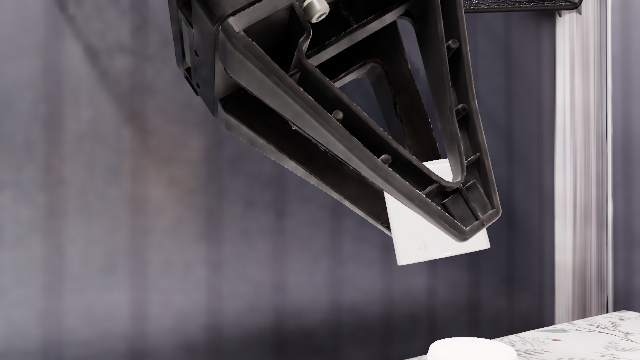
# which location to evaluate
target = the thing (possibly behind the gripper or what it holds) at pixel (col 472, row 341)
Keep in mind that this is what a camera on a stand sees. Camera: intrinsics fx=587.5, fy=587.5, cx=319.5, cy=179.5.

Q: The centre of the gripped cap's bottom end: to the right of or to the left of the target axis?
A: Left
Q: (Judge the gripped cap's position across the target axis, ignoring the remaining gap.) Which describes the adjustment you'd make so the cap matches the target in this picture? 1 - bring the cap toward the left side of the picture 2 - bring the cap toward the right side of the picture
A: 2
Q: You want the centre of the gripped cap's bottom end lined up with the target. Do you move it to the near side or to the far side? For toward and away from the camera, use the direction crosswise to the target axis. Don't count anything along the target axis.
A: Near side
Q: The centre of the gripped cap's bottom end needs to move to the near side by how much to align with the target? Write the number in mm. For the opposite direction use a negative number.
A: 7.8
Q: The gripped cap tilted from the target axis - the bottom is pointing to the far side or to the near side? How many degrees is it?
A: 8° to the near side
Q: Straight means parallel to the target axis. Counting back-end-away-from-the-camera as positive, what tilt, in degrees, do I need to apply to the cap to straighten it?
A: -8 degrees
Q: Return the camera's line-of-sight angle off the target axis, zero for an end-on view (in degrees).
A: 75
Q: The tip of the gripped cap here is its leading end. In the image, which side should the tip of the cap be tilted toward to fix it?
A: Left
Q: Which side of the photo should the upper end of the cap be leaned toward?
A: The right.
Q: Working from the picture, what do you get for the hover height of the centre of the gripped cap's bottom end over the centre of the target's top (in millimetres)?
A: 21.4
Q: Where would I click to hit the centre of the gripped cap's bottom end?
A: (443, 256)
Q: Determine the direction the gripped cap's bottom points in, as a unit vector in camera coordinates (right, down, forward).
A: [0.18, 0.97, -0.18]
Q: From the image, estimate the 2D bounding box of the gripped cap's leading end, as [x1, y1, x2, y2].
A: [398, 247, 490, 265]
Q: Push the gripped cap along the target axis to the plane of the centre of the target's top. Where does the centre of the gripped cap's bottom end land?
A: (443, 332)
